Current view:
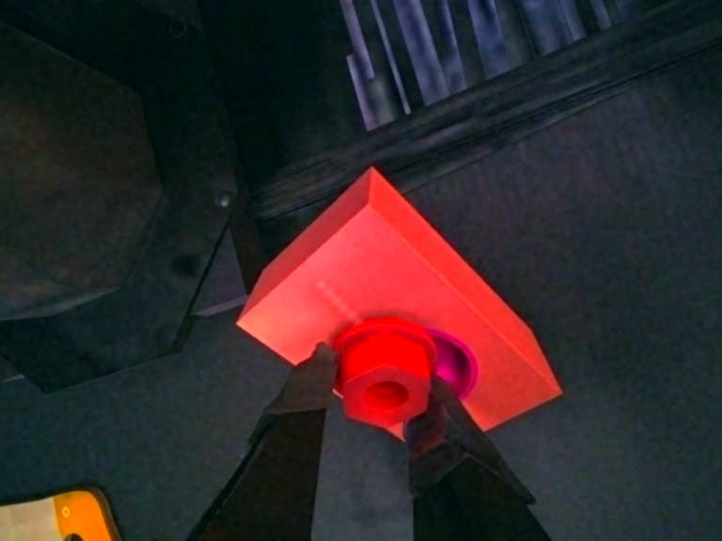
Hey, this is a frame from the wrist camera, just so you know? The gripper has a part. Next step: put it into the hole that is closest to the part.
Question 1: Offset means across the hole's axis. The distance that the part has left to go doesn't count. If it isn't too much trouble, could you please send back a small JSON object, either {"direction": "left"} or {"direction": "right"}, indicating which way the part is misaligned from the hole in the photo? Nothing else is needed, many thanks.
{"direction": "left"}
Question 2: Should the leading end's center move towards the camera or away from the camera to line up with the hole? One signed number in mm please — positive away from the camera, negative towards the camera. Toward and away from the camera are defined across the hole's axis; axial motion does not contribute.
13
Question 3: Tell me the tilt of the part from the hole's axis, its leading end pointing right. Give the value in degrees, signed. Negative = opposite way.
-6
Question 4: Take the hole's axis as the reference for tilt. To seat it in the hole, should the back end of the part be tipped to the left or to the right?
left
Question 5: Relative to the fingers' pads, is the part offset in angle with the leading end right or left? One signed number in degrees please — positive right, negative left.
-2
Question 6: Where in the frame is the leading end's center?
[381, 362]
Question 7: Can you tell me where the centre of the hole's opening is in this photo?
[413, 375]
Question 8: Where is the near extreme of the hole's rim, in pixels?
[413, 333]
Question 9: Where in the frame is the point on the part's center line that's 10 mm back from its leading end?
[384, 387]
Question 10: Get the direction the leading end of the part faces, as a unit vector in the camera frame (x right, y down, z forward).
[-0.05, -0.52, 0.85]
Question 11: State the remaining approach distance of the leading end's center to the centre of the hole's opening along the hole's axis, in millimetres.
6 mm
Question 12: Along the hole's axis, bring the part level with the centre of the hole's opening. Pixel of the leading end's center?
[381, 348]
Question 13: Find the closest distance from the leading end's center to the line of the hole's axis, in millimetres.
17 mm
